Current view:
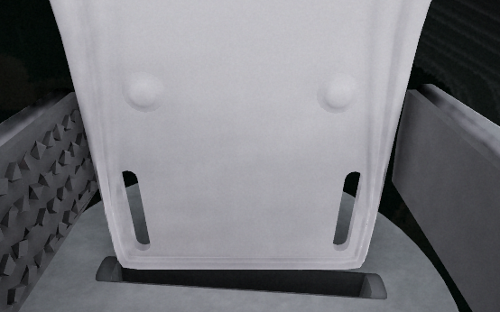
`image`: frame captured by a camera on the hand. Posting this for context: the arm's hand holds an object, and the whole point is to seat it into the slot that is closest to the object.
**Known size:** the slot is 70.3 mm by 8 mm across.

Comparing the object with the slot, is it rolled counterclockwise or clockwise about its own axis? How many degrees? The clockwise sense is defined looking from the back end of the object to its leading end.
1 deg counterclockwise

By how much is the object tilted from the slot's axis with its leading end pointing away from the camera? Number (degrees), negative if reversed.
-1

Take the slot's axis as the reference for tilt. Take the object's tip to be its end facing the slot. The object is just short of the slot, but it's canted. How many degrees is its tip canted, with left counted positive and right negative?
-3°

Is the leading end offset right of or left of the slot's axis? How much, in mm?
1 mm left

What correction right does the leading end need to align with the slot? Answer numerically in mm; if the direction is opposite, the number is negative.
+1

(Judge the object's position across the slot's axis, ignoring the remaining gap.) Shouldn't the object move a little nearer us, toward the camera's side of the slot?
Yes

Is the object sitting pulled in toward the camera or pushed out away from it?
Pushed out away from the camera, 3 mm.

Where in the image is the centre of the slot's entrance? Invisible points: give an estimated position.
(242, 277)

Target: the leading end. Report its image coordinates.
(241, 262)

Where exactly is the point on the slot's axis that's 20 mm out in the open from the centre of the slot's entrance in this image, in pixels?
(247, 220)

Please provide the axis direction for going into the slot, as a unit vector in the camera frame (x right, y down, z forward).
[-0.07, 0.88, 0.48]

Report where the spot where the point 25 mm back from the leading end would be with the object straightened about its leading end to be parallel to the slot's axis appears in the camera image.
(247, 188)

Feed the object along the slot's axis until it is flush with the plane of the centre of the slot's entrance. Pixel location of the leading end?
(241, 269)
